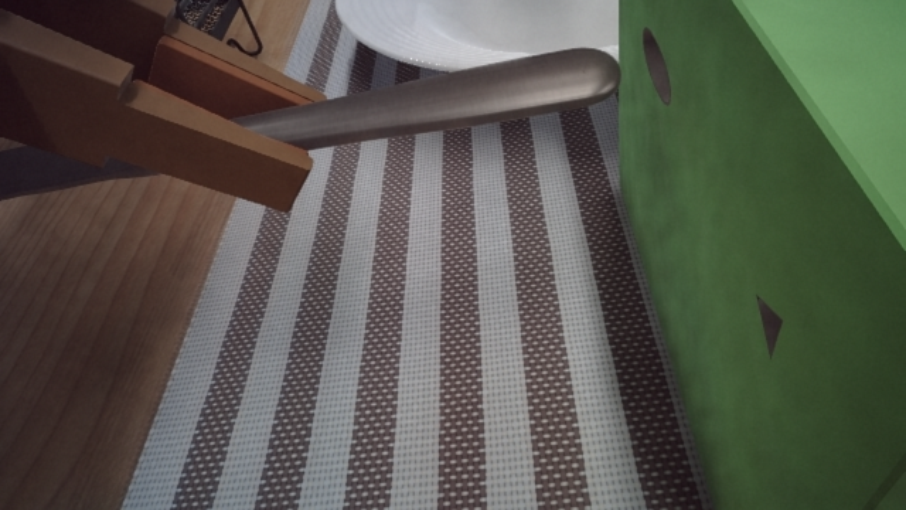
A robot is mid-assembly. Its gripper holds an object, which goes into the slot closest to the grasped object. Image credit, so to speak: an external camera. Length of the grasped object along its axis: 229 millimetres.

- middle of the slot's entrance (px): (655, 64)
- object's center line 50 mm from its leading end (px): (381, 111)
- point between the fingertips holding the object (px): (305, 151)
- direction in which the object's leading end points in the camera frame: [0.98, -0.15, -0.12]
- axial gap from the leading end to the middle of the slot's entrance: 7.2 mm
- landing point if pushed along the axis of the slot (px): (656, 62)
